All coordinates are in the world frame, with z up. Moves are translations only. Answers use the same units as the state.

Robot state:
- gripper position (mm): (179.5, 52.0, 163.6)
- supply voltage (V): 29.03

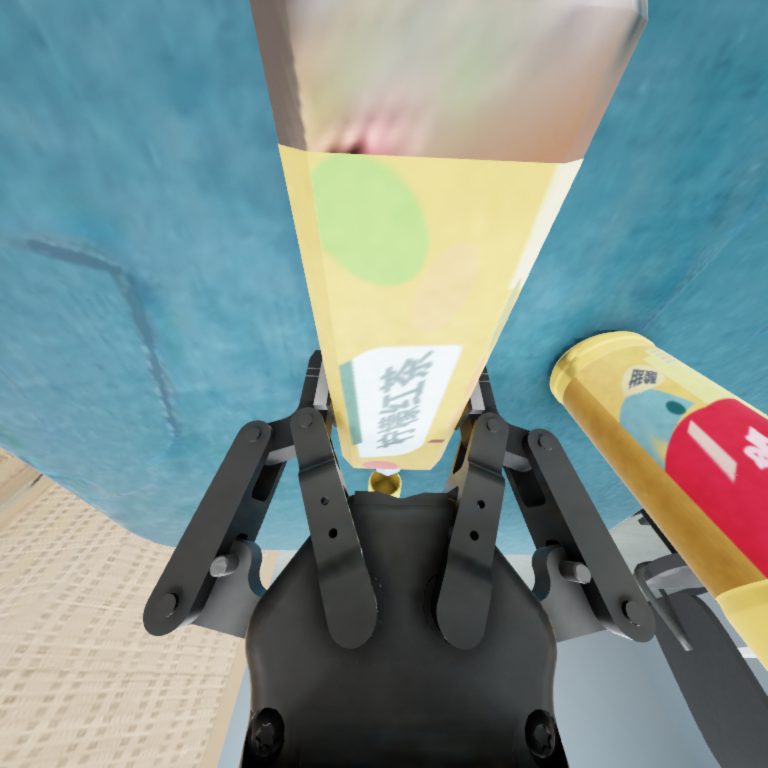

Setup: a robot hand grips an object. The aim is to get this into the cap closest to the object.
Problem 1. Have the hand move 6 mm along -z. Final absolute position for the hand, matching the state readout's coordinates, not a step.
(179.5, 52.0, 157.6)
